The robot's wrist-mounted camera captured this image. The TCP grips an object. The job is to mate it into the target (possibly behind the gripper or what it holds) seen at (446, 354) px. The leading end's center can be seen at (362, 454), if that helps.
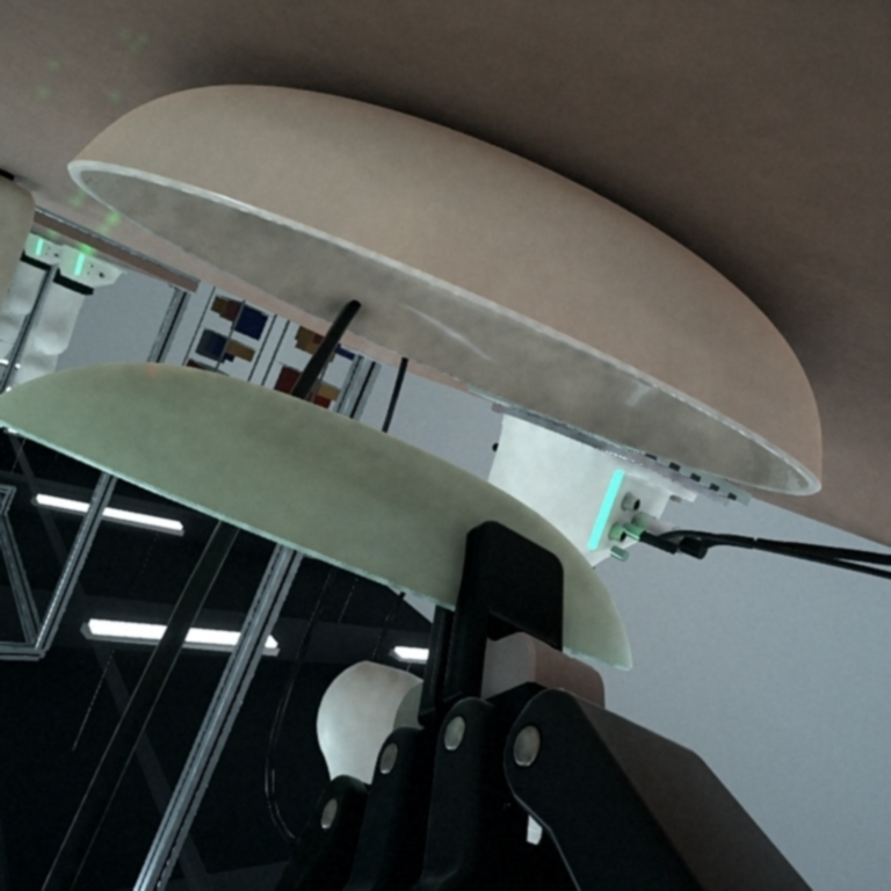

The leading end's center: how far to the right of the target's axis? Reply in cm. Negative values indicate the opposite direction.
-1.2
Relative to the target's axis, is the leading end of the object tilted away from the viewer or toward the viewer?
Away
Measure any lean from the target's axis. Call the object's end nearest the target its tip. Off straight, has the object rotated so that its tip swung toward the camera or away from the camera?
Away from the camera
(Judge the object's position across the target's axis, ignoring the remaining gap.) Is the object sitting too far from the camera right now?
Yes
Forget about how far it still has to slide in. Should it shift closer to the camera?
Yes
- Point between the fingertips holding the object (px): (505, 553)
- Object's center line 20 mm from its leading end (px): (338, 511)
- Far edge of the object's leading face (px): (359, 472)
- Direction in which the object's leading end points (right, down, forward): [0.37, -0.91, 0.17]
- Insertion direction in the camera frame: [0.39, -0.92, -0.04]
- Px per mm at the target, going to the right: 3.5
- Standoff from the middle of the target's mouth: 3.8 cm
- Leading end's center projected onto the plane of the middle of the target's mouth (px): (408, 346)
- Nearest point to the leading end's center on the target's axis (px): (394, 478)
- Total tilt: 12 degrees
